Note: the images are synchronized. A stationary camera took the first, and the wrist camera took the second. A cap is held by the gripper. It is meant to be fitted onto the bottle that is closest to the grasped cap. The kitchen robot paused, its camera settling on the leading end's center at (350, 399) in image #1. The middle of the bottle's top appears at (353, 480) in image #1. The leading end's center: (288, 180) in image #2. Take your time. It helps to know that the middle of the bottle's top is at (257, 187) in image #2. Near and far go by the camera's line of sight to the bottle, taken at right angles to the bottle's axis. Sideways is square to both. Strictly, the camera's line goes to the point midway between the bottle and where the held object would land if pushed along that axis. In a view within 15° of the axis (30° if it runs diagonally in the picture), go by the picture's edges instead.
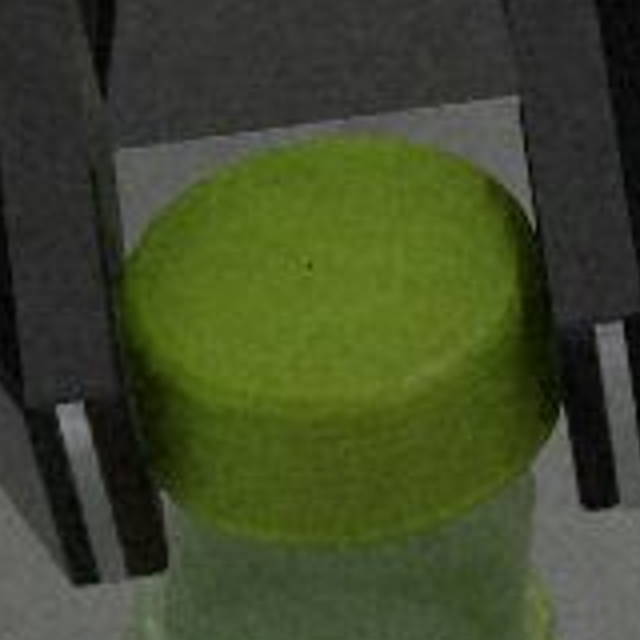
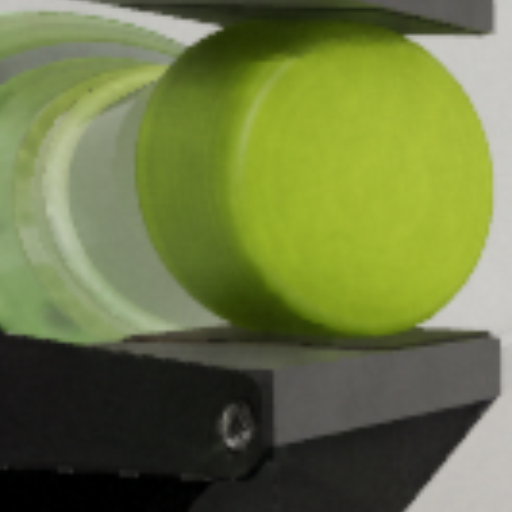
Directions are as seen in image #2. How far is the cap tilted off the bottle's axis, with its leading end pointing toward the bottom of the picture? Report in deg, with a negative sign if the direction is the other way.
-15
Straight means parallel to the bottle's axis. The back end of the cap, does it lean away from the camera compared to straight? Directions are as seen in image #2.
Yes
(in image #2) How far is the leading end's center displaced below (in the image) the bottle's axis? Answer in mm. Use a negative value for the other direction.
0.5
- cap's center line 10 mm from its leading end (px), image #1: (330, 292)
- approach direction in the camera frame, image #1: [-0.05, 0.88, 0.48]
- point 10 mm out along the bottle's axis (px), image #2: (306, 167)
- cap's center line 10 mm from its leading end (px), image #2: (361, 182)
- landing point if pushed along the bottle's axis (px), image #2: (257, 192)
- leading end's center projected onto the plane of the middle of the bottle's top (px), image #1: (345, 480)
